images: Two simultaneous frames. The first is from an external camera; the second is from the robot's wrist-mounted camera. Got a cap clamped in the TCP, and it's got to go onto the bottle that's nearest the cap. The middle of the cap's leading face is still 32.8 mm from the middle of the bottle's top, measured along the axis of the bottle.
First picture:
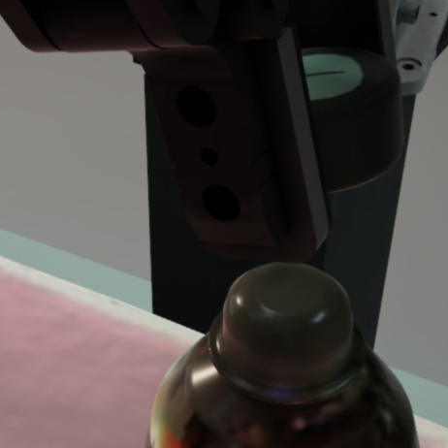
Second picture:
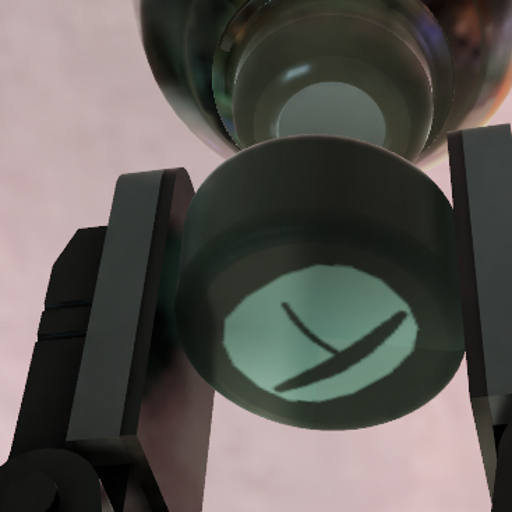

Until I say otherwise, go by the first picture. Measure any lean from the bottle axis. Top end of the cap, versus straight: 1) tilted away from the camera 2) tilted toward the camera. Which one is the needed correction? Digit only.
2

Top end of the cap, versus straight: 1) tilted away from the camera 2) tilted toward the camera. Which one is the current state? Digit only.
1

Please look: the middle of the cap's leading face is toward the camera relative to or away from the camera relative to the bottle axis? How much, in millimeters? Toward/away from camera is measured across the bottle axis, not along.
2 mm toward

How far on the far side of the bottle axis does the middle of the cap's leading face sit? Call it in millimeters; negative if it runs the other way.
-2

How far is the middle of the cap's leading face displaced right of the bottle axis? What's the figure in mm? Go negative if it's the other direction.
3
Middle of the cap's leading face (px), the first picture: [317, 158]
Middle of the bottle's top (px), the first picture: [289, 290]
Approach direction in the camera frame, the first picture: [-0.01, 0.76, 0.65]
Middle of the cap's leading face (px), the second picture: [324, 236]
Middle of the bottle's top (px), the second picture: [331, 129]
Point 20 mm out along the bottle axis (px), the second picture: [324, 206]
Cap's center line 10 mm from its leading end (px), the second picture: [320, 300]
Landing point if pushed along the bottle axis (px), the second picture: [334, 104]
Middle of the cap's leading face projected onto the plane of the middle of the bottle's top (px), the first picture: [303, 299]
